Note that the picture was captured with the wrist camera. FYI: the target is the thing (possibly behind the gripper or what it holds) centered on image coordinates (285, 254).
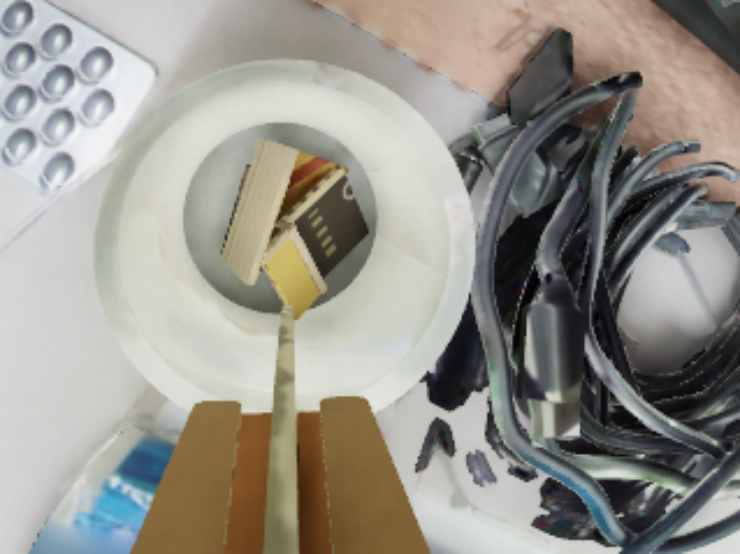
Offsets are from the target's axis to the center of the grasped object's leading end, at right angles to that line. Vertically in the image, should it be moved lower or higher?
Higher
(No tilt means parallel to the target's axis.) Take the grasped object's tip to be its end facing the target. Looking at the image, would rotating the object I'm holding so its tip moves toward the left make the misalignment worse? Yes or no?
No
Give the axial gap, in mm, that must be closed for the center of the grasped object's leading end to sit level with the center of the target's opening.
Unclear when looking along the axis: probably 4 to 20 mm. A side view would help.
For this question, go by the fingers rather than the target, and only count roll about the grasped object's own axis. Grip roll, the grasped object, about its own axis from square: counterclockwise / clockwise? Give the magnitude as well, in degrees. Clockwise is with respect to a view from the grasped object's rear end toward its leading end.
Clockwise, 2°
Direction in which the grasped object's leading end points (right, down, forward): [-0.04, -0.28, 0.96]
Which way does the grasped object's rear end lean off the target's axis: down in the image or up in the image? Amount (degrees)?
Up, 1°
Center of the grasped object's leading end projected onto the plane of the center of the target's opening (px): (286, 294)
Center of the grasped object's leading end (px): (287, 307)
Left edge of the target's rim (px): (98, 259)
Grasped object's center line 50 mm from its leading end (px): (285, 386)
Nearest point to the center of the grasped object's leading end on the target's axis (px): (286, 264)
